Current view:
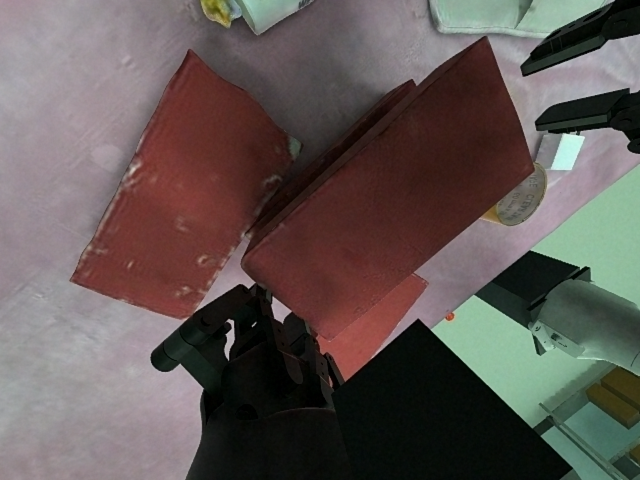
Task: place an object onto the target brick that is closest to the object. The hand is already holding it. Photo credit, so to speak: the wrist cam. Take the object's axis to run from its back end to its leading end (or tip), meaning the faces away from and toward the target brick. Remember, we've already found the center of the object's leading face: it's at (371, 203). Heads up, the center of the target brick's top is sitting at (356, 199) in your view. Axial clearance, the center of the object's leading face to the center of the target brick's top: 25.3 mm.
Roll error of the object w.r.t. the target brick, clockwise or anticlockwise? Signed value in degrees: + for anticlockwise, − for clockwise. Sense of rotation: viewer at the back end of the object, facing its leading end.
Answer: 1
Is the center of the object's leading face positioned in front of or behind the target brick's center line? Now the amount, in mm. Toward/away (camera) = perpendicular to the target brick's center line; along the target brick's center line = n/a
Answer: Behind, 6 mm
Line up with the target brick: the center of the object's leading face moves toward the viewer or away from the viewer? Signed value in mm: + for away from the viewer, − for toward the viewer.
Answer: -6
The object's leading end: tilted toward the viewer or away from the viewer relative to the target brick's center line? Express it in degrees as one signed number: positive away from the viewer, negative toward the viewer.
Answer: 4
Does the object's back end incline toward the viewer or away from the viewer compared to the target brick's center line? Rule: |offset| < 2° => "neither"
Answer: Toward
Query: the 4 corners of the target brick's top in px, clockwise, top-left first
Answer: (239, 232), (414, 74), (456, 170), (311, 296)
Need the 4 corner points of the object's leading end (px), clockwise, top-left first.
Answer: (246, 243), (437, 66), (484, 168), (320, 308)
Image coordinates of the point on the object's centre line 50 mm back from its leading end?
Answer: (395, 213)
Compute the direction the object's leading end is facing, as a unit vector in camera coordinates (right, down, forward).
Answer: [-0.18, -0.32, 0.93]
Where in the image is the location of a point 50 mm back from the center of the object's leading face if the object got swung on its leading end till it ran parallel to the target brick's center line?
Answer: (399, 215)
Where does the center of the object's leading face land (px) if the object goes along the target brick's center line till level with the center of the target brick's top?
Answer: (361, 199)
